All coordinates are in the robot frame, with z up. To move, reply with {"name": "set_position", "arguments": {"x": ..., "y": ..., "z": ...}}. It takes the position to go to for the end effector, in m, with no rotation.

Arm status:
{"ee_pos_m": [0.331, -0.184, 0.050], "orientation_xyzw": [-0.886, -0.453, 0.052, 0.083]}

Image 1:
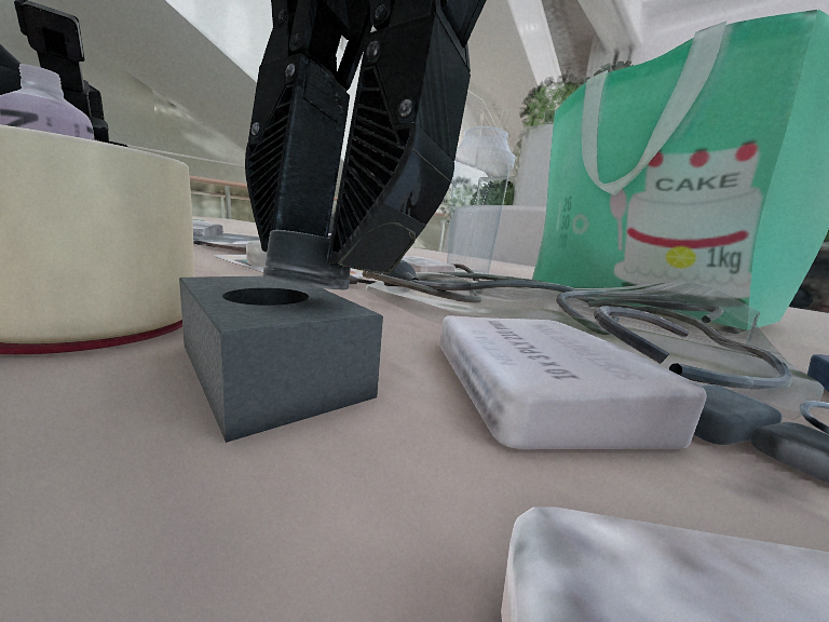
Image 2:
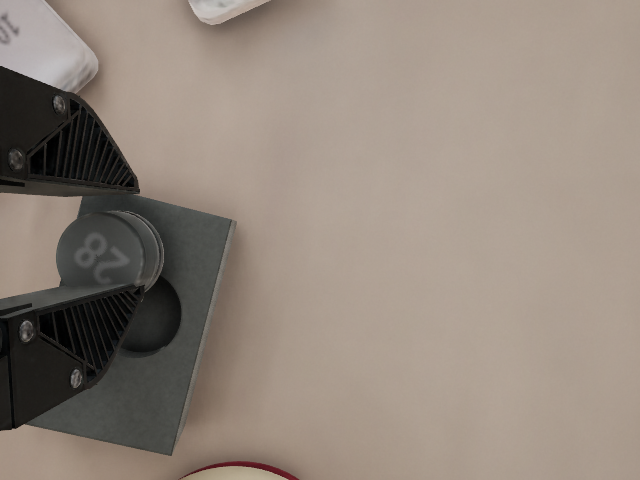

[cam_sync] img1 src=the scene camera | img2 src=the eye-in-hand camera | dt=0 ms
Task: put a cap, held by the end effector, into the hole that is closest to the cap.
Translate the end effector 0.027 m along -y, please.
{"name": "set_position", "arguments": {"x": 0.331, "y": -0.211, "z": 0.050}}
